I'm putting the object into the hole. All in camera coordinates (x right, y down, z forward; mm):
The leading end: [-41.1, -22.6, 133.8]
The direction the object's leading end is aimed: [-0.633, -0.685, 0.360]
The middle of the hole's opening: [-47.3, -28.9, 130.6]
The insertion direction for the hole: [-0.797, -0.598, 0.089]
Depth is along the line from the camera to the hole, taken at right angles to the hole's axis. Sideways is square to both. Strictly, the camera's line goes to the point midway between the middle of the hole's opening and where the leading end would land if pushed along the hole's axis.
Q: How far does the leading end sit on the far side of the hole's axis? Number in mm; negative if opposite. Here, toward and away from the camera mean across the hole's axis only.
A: 4.0

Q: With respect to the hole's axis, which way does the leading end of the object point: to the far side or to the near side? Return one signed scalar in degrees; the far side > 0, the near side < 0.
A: 16

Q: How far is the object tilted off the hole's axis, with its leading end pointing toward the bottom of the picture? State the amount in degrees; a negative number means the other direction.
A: -10

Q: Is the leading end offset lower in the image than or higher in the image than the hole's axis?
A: lower
